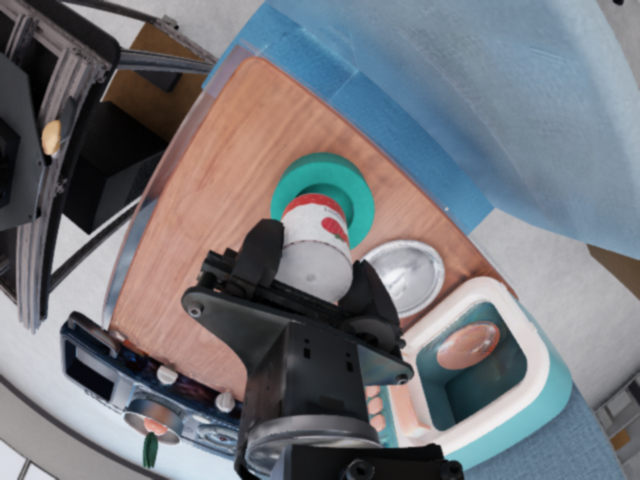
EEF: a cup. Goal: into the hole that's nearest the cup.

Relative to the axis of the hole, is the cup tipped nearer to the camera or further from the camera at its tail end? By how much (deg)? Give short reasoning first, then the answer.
If it were straight, the cup would be seen about 25° from end-on
It's seen about 29° from end-on
Its tail end leans 29 - 25 = 4° further from the camera, so its leading end points nearer to the camera
=> 4° further
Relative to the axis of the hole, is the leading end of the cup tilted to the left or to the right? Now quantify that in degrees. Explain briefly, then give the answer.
Leading end at (313, 222)
50 mm back along its center line: (310, 266)
If it were straight, that would be at (312, 260)
The difference has a component of 1.3 px to the left
At about 1.86 px/mm, that's 1.3 / 1.86 = 0.7 mm
Its tail end leans asin(0.7 / 50) = 1° that way, so its leading end points to the right
=> 1° right
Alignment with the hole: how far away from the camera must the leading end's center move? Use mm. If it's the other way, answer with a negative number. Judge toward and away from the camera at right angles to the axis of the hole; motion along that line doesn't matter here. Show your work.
Leading end at (313, 222), hole at (322, 213)
Gap along the axis ≈ 16.8 mm
Pushed straight in, it lands at (314, 212)
Its miss has a component of 0.8 px nearer to the camera
Scale that way ≈ 1.25 px/mm
Offset = 0.8 / 1.25 = 0.6 mm
=> 0.6
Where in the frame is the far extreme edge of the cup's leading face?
(313, 248)
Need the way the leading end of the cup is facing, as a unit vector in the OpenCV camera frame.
[0.01, -0.53, 0.85]
